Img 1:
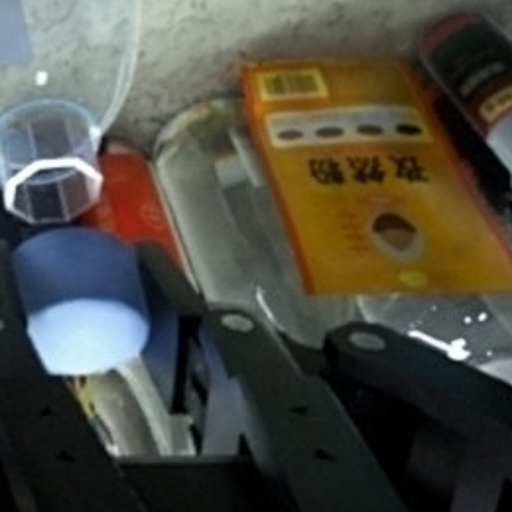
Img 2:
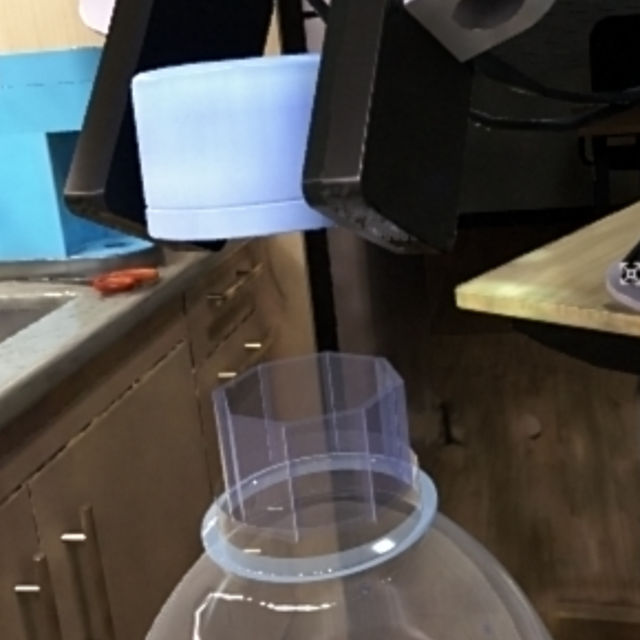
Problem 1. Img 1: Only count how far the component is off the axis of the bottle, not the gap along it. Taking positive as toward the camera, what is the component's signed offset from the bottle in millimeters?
-1.6 mm
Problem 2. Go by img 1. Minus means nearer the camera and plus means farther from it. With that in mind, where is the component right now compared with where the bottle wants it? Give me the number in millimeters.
+1.6 mm
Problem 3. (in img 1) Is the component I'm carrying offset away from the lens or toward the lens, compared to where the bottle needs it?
It's offset away from the lens.
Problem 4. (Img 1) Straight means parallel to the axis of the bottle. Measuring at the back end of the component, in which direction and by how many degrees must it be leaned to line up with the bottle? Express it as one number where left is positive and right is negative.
-2°
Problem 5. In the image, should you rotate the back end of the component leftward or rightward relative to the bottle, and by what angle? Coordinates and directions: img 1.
Rightward, 2°
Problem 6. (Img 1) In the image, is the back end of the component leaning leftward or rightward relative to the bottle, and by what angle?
Leftward, 2°
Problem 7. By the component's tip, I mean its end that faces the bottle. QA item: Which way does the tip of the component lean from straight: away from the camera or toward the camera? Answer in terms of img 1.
The tip leans 4° away from the camera.
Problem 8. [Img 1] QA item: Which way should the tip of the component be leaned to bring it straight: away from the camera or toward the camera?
The tip should be leaned 4° toward the camera.
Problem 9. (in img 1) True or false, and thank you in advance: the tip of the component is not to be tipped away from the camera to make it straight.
True
